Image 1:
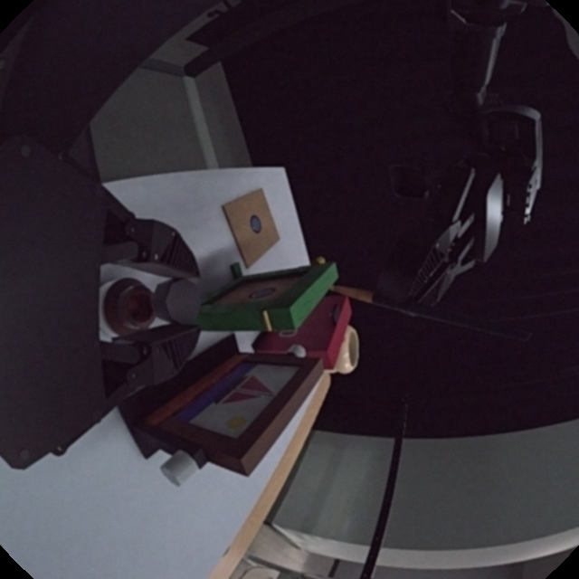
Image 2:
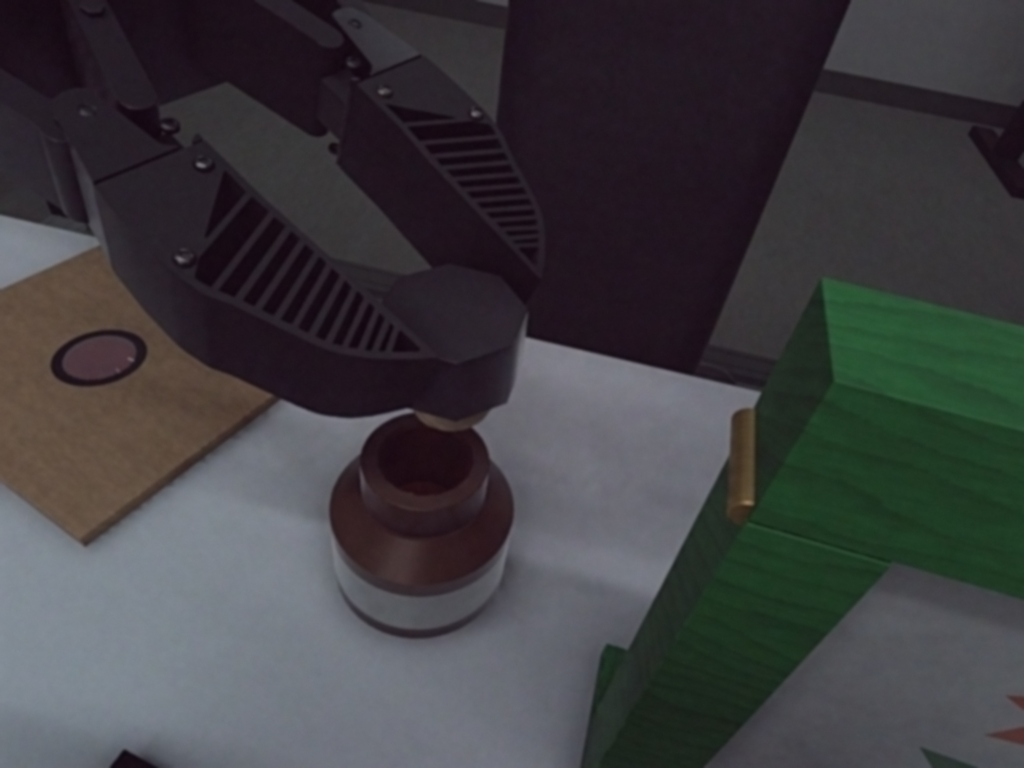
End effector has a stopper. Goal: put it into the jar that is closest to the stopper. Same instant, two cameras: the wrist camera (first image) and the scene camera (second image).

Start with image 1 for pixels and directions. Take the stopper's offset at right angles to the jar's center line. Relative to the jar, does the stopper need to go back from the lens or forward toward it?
Forward toward the lens, 5.1 mm.
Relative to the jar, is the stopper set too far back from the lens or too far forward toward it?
Too far back from the lens, 5.1 mm.
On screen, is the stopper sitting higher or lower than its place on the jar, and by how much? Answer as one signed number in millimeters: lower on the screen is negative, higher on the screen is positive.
+2.5 mm
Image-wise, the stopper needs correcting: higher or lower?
Lower
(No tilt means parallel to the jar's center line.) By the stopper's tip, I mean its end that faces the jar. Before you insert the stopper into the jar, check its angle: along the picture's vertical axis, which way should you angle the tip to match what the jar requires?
Down
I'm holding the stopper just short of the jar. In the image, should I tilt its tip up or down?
Down
